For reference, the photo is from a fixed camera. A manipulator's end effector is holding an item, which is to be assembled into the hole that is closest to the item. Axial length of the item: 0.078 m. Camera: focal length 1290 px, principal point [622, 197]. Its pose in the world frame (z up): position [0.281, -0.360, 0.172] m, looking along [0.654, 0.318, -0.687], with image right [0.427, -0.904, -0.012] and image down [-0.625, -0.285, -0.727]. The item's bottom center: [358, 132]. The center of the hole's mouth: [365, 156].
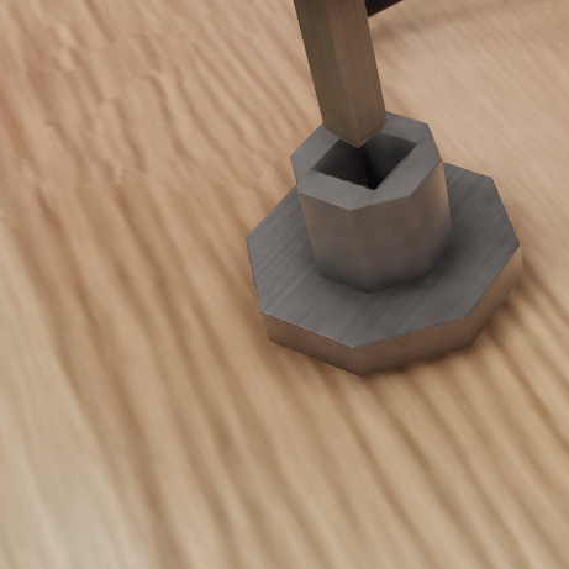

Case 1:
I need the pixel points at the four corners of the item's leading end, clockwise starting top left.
[327, 136], [357, 113], [388, 129], [358, 152]
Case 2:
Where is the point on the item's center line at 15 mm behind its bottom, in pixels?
[342, 60]
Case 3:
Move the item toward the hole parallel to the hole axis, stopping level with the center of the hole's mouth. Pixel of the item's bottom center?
[362, 156]
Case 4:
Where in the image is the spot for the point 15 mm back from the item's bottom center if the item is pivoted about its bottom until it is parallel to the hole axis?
[343, 60]
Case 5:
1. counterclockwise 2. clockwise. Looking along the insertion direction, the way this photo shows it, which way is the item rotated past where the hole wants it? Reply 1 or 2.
2
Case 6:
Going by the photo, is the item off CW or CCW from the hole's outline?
It's off 11° CW.
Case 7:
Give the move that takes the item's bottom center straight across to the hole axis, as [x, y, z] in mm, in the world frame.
[0.2, -0.4, 0.0]
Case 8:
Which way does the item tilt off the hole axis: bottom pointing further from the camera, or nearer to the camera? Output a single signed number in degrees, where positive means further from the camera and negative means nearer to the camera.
0
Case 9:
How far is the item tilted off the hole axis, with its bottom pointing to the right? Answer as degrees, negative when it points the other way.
1
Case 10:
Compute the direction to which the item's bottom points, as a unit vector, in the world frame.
[0.01, -0.01, -1.00]
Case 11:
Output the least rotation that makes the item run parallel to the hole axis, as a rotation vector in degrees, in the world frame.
[0, 1, 0]
